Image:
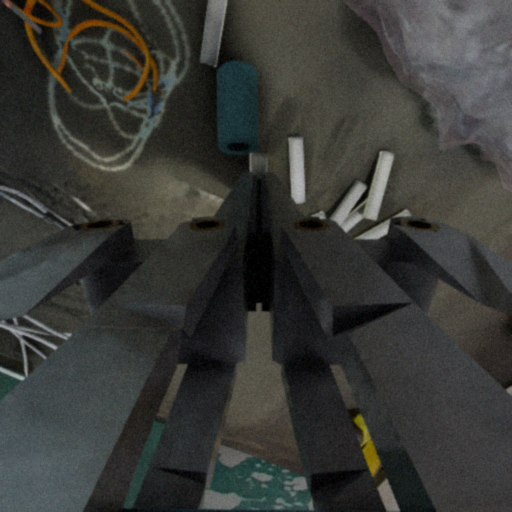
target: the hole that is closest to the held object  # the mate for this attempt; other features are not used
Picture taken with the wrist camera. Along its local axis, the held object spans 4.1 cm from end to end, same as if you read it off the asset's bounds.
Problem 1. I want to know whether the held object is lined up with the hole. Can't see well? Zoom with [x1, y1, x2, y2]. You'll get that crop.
[200, 120, 300, 220]
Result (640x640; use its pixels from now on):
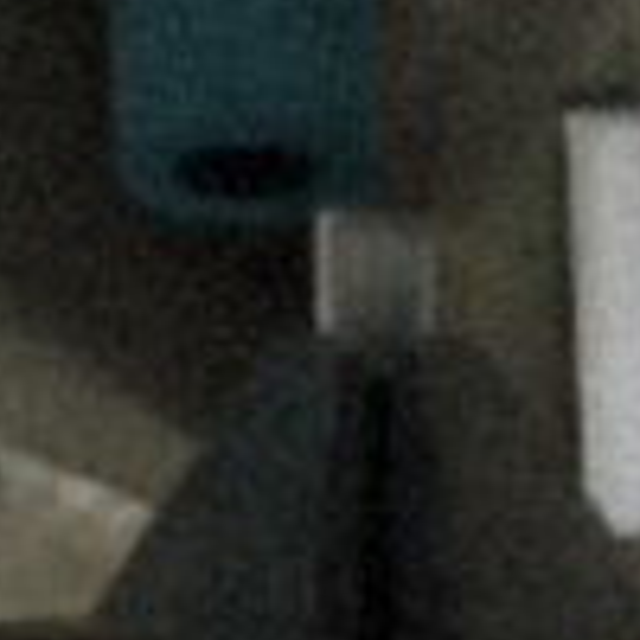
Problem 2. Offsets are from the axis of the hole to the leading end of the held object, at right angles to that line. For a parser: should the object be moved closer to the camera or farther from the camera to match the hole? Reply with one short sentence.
It should be moved farther from the camera.
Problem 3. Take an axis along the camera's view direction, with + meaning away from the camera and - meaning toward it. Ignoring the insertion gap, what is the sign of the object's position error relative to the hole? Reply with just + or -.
-
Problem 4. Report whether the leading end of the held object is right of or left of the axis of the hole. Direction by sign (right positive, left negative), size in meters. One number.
0.0089
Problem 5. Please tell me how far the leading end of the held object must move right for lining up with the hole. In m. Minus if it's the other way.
-0.0089
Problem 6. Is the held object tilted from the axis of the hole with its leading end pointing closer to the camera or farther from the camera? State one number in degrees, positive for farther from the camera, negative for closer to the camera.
-20
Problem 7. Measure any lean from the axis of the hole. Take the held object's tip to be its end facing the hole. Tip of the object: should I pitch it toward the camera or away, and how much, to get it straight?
Away, 20°
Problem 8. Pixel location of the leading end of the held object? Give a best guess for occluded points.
[374, 209]
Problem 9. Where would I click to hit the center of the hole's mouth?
[246, 174]
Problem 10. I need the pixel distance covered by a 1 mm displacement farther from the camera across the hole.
6.2
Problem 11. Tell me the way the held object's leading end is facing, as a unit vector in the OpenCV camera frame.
[-0.01, -0.96, -0.28]
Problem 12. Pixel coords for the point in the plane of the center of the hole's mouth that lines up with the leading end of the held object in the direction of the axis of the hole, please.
[373, 159]
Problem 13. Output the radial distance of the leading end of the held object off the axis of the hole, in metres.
0.0091 m
